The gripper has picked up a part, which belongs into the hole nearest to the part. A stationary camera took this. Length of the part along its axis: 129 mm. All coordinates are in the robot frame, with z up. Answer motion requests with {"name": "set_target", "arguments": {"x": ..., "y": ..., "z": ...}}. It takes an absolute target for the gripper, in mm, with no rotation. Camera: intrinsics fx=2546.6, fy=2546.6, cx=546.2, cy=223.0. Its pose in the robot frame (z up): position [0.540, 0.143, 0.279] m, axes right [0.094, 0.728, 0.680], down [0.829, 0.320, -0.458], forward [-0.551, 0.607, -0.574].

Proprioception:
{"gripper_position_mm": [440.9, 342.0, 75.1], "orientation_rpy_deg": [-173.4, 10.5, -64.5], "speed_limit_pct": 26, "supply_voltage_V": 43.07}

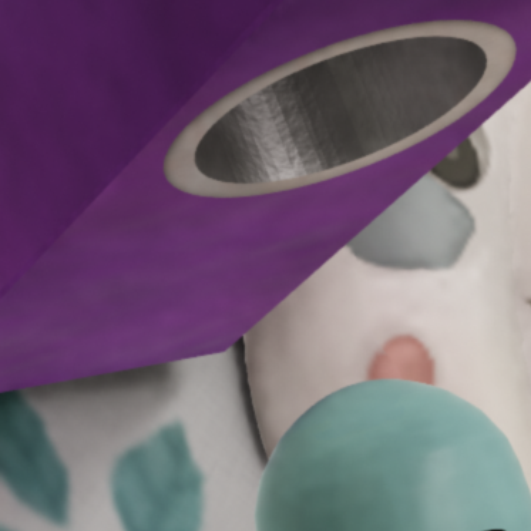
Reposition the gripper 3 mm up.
{"name": "set_target", "arguments": {"x": 440.9, "y": 342.0, "z": 78.1}}

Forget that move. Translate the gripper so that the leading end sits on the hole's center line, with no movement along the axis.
{"name": "set_target", "arguments": {"x": 437.7, "y": 349.5, "z": 82.8}}
